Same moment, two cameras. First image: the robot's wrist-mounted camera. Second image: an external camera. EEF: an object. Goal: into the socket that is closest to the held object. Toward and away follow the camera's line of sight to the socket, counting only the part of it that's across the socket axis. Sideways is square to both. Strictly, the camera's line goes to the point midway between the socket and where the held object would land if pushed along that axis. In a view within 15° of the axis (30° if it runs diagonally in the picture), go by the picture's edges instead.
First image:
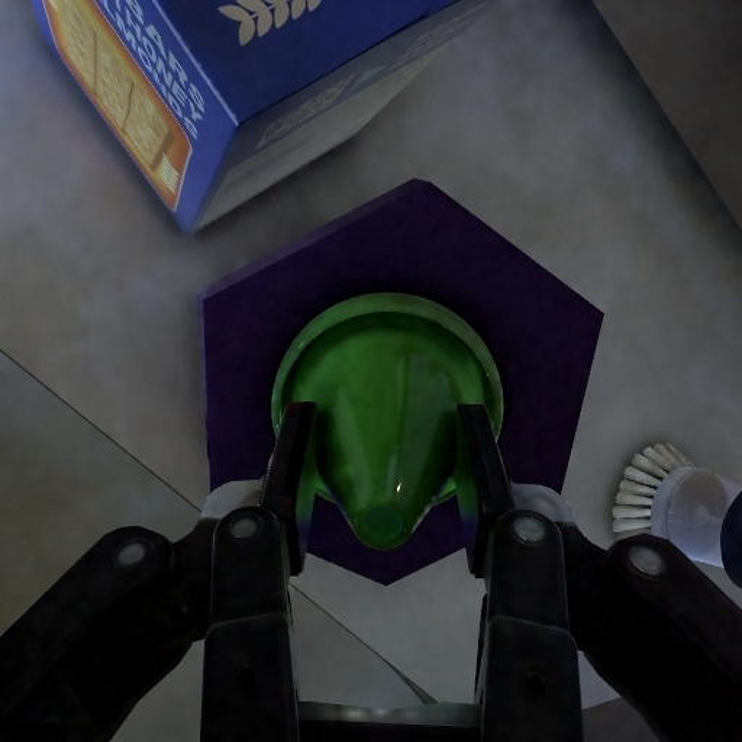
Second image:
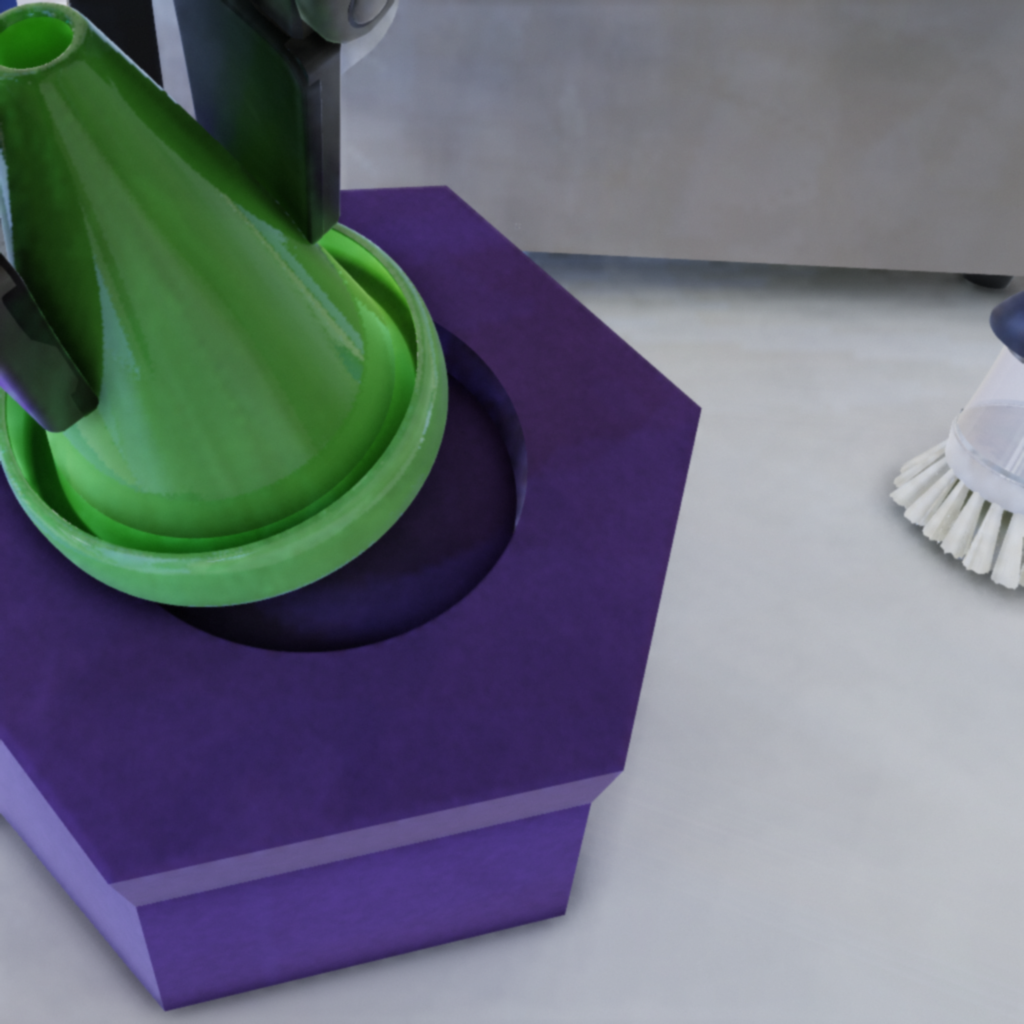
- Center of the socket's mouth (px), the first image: [405, 414]
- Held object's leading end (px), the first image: [387, 402]
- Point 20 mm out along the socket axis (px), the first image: [419, 443]
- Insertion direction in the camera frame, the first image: [-0.15, -0.37, 0.91]
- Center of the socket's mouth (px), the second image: [317, 450]
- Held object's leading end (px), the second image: [239, 410]
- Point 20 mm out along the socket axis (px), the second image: [315, 380]
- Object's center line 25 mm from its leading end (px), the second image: [189, 317]
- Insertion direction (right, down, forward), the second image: [-0.16, 0.50, 0.85]
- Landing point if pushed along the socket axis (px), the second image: [243, 442]
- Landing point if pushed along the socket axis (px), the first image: [382, 390]
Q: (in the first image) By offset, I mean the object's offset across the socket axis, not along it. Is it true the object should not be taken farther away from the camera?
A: No
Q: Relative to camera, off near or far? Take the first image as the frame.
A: Near
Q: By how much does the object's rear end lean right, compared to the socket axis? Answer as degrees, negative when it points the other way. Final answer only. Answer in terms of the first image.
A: -8
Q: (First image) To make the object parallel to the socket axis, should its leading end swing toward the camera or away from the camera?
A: Toward
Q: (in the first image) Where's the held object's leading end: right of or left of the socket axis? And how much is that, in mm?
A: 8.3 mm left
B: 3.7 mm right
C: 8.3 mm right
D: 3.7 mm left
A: D
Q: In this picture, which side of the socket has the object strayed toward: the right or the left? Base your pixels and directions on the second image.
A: It has strayed toward the left.
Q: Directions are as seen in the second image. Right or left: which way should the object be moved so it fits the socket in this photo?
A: right
